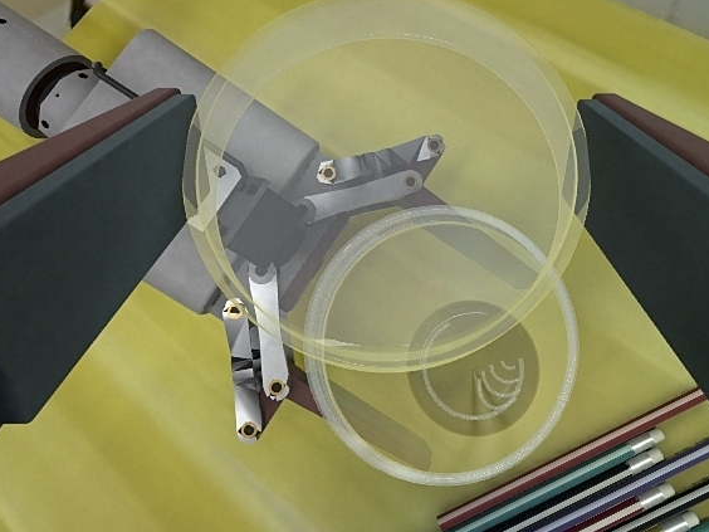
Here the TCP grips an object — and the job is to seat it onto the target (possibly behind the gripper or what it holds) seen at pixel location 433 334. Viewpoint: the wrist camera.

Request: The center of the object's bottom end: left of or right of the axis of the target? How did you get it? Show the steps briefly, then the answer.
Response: Leading end at (387, 185), target at (433, 334)
Gap along the axis ≈ 31.9 mm
Pushed straight on, it lands at (413, 231)
Its miss has a component of 18.8 px left
Scale that way ≈ 4.0 px/mm
Offset = 18.8 / 4.0 = 4.7 mm
Final answer: Left
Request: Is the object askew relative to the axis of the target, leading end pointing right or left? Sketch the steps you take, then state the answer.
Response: Leading end at (387, 185)
10 mm back along its center line: (386, 165)
If it were straight, that would be at (376, 165)
The difference has a component of 10.3 px right
At about 5.42 px/mm, that's 10.3 / 5.42 = 1.9 mm
Its tail end leans asin(1.9 / 10) = 11° that way, so its leading end points left
Final answer: Left
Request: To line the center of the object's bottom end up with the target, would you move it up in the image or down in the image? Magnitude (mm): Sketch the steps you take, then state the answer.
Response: Leading end at (387, 185), target at (433, 334)
Gap along the axis ≈ 31.9 mm
Pushed straight on, it lands at (413, 231)
Its miss has a component of 103.6 px up in the image
Scale that way ≈ 3.98 px/mm
Offset = 103.6 / 3.98 = 26.0 mm
Final answer: Down, 26.0 mm
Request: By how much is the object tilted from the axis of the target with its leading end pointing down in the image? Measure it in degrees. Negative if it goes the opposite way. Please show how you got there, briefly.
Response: Leading end at (387, 185)
10 mm back along its center line: (386, 165)
If it were straight, that would be at (376, 165)
The difference has a component of 0.6 px down in the image
At about 5.09 px/mm, that's 0.6 / 5.09 = 0.1 mm
Its tail end leans asin(0.1 / 10) = 1° that way, so its leading end points up in the image
Final answer: -1
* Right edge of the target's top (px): (578, 331)
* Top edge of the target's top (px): (430, 203)
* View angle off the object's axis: 21 degrees
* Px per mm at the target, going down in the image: 4.2
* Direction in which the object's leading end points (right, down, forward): [0.00, 0.28, 0.96]
